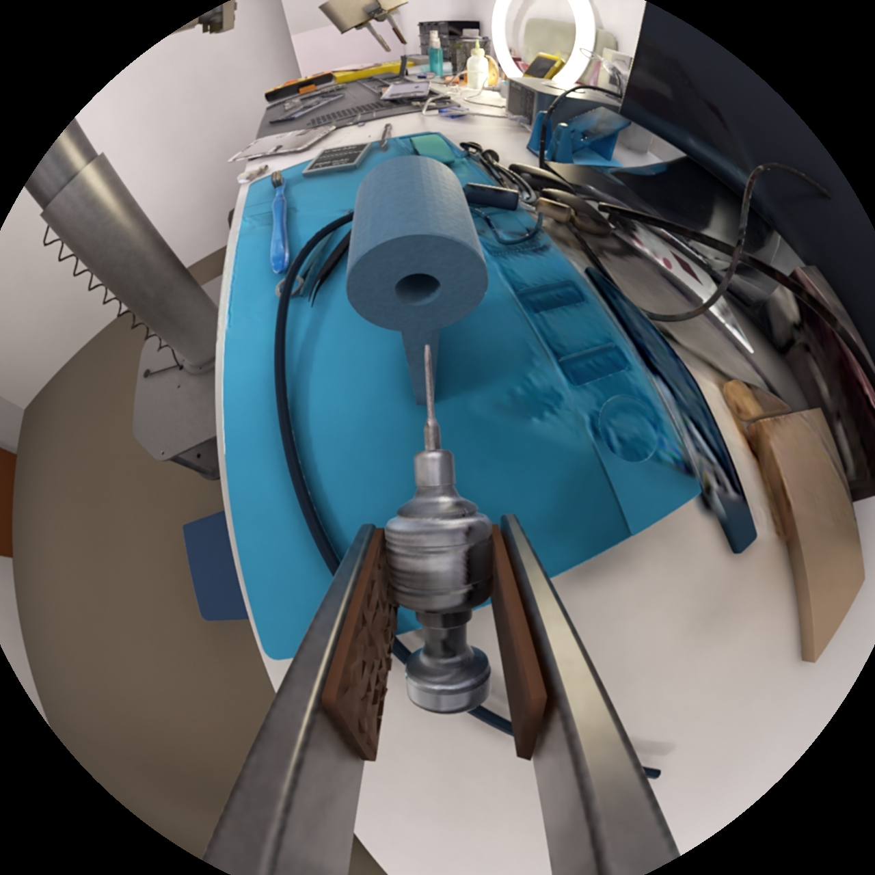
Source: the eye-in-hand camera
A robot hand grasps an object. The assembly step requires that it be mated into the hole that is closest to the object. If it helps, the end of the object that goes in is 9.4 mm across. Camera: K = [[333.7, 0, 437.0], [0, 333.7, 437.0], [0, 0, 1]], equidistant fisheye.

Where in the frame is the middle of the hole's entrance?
[417, 290]
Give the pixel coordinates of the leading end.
[427, 344]
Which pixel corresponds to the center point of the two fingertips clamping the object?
[442, 565]
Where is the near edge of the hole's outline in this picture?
[416, 273]
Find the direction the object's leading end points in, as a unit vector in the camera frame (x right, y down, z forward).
[-0.06, -0.99, 0.09]
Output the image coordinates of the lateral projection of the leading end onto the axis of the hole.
[422, 335]
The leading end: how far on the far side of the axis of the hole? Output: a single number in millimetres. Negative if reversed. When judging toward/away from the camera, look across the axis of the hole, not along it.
4.0
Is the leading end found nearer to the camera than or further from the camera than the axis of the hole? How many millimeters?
4.0 mm further
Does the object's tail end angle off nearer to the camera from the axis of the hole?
No
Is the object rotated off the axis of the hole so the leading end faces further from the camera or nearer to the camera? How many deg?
14 degrees nearer
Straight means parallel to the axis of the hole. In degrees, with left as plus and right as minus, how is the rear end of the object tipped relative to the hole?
+2°
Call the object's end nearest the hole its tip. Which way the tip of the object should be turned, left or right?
It should be turned to the left.
